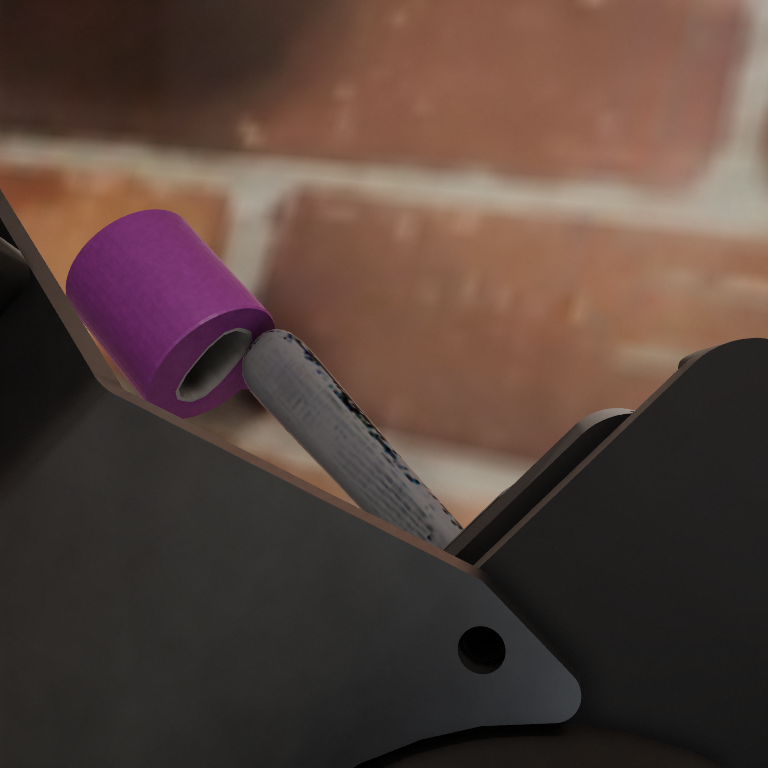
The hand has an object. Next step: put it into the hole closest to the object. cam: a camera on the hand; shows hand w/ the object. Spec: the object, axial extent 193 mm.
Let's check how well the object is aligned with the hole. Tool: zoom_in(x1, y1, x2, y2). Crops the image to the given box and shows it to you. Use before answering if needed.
zoom_in(90, 210, 420, 540)
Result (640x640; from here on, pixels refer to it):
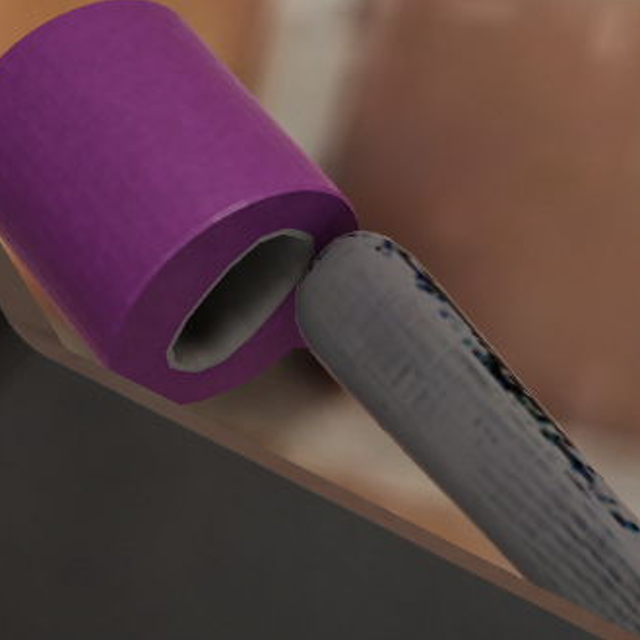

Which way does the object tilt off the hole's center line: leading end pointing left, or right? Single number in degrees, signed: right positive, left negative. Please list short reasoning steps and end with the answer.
Leading end at [324, 262]
30 mm back along its center line: [494, 451]
If it were straight, that would be at [493, 453]
The difference has a component of 1.9 px right
At about 9.75 px/mm, that's 1.9 / 9.75 = 0.2 mm
Its tail end leans asin(0.2 / 30) = 0° that way
Answer: 0

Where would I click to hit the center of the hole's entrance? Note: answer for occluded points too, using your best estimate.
[241, 301]

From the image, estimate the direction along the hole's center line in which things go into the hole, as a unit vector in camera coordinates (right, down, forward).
[-0.63, -0.67, 0.38]

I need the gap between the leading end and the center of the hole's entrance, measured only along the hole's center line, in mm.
1.8 mm

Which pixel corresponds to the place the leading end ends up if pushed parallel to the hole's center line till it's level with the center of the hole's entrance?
[315, 251]
